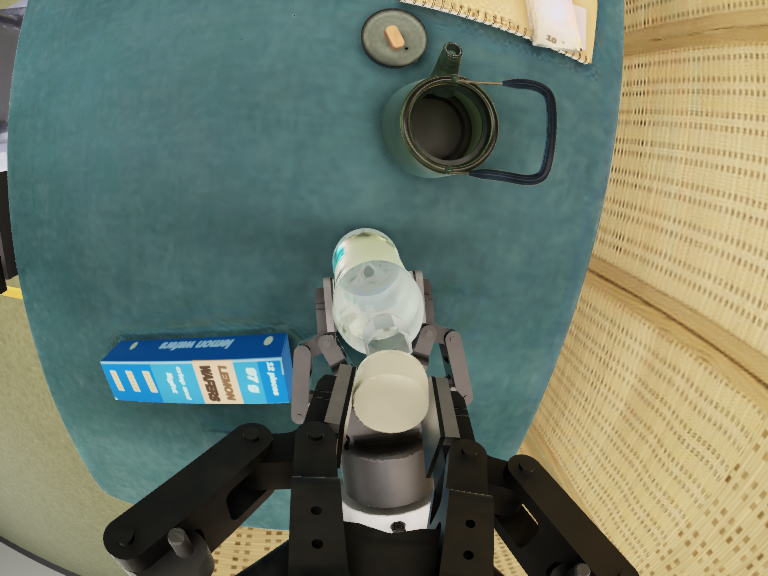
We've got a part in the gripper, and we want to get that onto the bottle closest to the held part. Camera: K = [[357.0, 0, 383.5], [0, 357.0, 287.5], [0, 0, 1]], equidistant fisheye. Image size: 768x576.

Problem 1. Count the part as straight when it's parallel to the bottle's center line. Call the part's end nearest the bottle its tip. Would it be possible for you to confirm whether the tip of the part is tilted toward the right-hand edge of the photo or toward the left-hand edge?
It is tilted toward the right-hand edge.
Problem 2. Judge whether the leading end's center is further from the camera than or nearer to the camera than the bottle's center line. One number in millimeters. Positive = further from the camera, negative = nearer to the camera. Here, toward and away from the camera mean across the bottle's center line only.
-4.8
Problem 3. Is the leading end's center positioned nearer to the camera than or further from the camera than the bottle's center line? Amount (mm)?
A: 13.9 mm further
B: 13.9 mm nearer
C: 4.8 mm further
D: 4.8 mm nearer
D
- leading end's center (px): (391, 379)
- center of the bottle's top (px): (388, 348)
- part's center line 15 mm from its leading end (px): (390, 400)
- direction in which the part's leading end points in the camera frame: [0.04, -0.35, 0.94]
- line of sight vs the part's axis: 35°
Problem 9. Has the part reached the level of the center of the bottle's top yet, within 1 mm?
no
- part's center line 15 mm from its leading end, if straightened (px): (396, 400)
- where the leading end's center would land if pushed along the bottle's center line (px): (381, 342)
